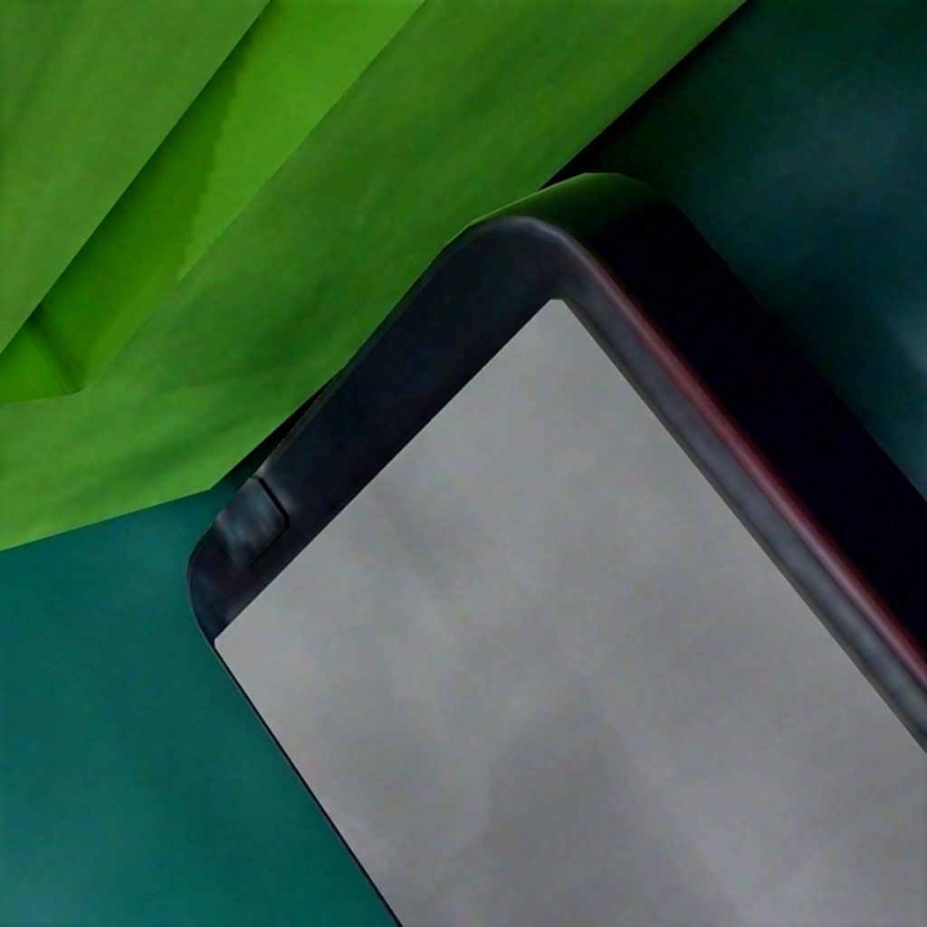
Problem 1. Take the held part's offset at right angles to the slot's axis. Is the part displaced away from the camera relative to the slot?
Yes
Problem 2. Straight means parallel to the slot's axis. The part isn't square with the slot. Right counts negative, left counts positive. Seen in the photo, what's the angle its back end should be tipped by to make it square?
3.3°
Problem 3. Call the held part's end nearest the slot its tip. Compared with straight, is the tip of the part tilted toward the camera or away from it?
The tip is tilted 2.3° away from the camera.
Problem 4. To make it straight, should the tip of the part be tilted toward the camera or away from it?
The tip should be tilted 2.3° toward the camera.
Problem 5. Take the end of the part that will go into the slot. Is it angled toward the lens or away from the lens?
Away from the lens
